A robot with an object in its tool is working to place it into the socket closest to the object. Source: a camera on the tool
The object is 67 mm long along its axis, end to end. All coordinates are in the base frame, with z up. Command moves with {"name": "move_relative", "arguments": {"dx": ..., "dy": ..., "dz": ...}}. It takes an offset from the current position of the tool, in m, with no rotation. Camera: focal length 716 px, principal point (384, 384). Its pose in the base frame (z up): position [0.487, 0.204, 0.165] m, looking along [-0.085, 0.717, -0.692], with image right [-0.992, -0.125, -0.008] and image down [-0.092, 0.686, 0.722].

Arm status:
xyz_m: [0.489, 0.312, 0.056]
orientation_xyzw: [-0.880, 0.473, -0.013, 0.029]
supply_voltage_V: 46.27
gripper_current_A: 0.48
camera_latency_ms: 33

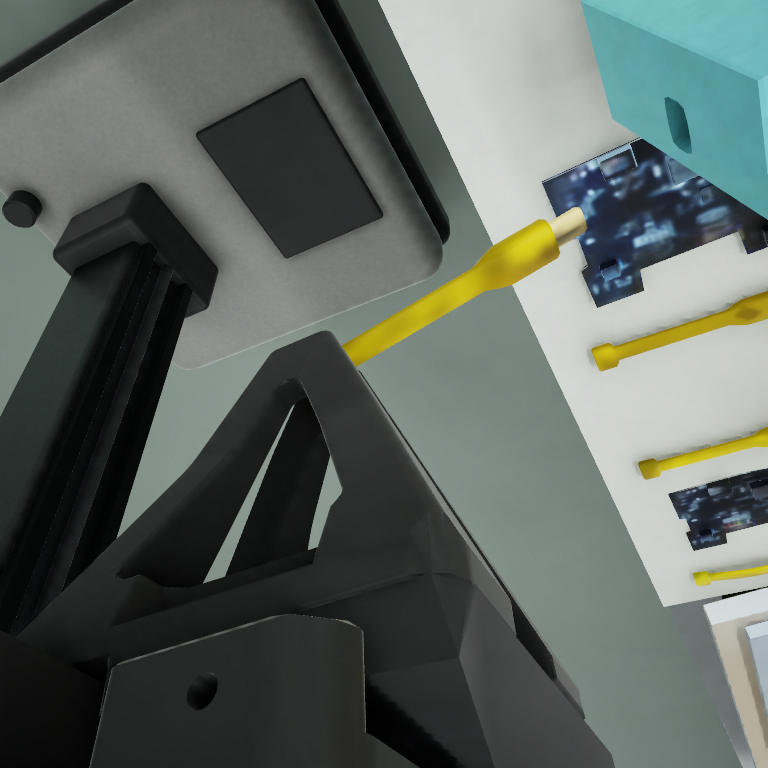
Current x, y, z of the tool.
[0.489, 0.312, 0.056]
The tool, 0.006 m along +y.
{"name": "move_relative", "arguments": {"dx": 0.000, "dy": 0.006, "dz": 0.000}}
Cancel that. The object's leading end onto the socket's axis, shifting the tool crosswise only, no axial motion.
{"name": "move_relative", "arguments": {"dx": 0.004, "dy": -0.006, "dz": 0.001}}
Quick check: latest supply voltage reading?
46.27 V
